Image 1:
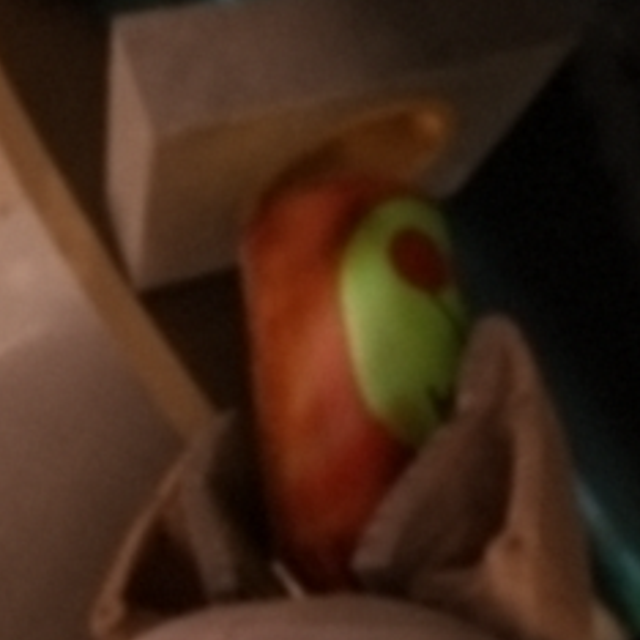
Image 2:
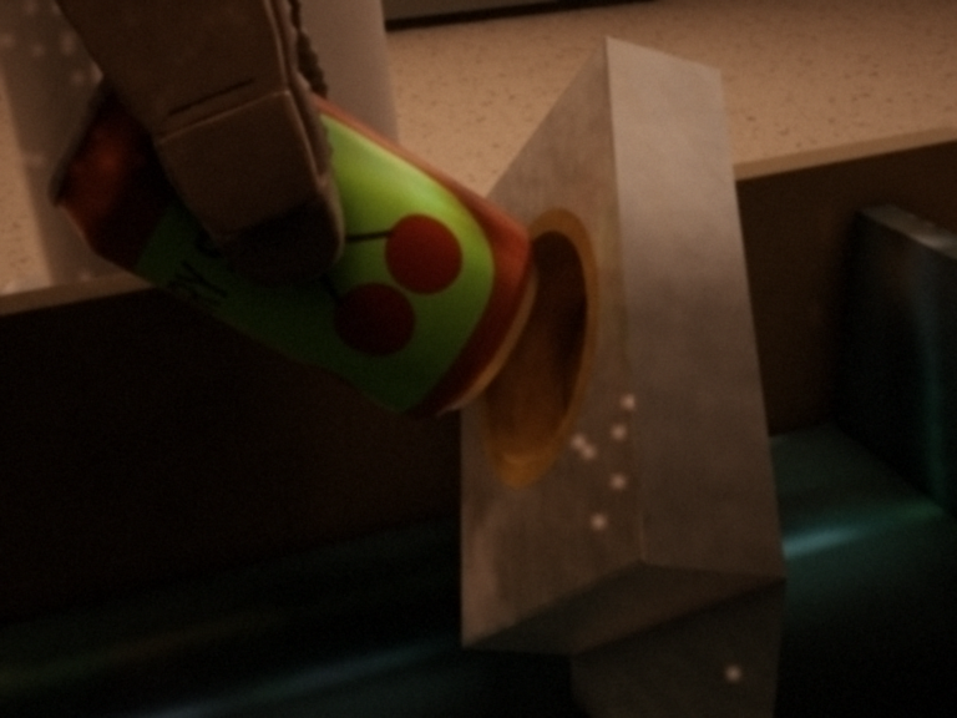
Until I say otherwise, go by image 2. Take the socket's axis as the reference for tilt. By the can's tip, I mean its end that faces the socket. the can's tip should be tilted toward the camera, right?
no

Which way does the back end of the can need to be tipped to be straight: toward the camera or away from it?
The back end needs to be tipped toward the camera.

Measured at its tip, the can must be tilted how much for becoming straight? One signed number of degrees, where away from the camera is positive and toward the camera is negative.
+3°

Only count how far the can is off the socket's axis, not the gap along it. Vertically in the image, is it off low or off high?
High

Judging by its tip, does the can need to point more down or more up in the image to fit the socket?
up

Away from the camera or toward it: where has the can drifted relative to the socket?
Away from it
